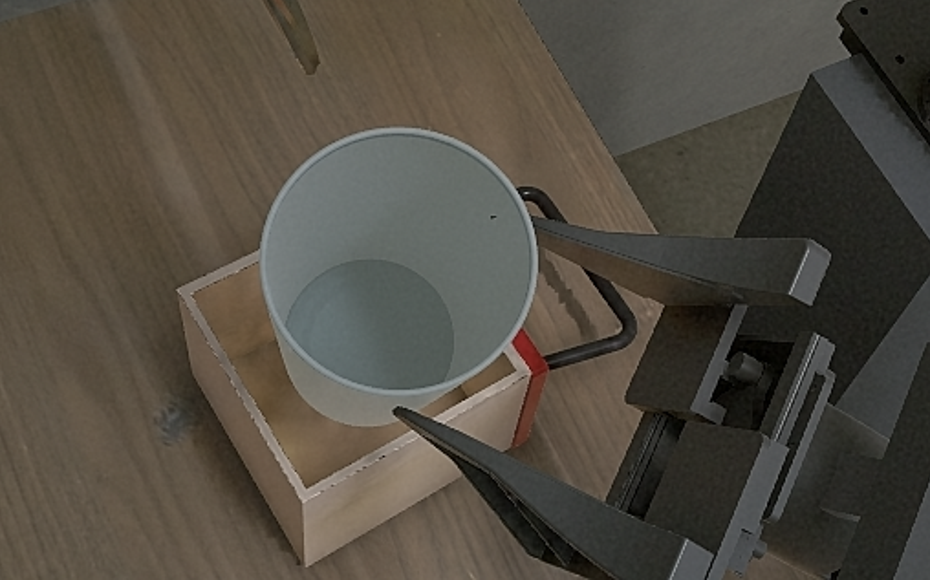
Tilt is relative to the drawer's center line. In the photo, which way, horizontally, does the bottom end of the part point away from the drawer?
Left
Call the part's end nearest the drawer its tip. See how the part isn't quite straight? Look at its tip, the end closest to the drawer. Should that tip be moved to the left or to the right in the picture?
Right
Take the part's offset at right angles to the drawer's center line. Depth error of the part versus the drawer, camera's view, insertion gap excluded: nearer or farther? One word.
nearer
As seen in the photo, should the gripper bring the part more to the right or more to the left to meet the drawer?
It should bring it more to the left.
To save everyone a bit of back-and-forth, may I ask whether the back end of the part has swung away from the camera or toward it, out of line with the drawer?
Toward
